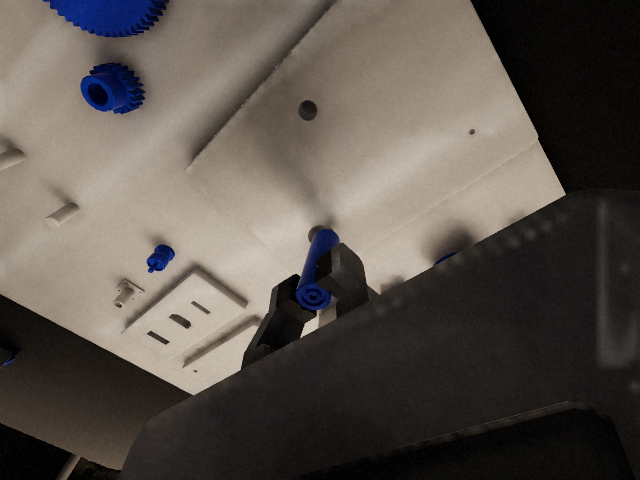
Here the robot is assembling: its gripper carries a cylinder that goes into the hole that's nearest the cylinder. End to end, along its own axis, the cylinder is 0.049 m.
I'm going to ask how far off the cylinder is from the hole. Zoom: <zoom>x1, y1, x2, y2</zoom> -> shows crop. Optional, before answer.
<zoom>260, 180, 410, 330</zoom>
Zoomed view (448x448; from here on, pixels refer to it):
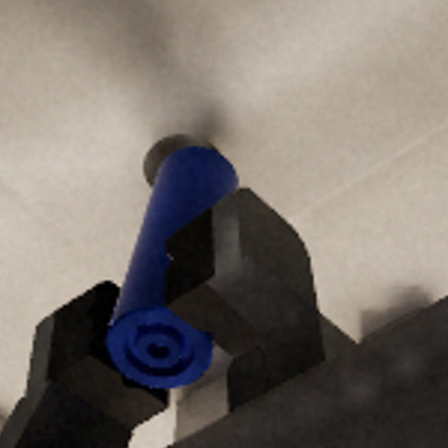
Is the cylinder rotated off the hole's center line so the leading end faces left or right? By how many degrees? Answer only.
Right, 4 deg
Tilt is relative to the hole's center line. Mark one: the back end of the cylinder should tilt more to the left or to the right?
right
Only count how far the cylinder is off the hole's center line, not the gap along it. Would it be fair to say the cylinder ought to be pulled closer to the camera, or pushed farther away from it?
pushed
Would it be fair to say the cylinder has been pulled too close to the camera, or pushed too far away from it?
pulled
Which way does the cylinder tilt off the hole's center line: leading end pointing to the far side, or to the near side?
Far side
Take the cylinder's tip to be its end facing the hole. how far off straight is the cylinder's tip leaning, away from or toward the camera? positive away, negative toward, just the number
+4°
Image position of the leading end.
(197, 181)
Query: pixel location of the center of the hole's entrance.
(184, 169)
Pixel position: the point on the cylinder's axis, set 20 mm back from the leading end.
(184, 239)
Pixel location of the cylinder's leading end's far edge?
(193, 215)
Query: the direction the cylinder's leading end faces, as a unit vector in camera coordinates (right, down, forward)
[0.14, -0.51, 0.85]
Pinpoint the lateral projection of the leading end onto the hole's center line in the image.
(181, 194)
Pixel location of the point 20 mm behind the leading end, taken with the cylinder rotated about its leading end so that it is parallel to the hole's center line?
(191, 247)
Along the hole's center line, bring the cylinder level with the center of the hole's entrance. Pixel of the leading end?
(200, 157)
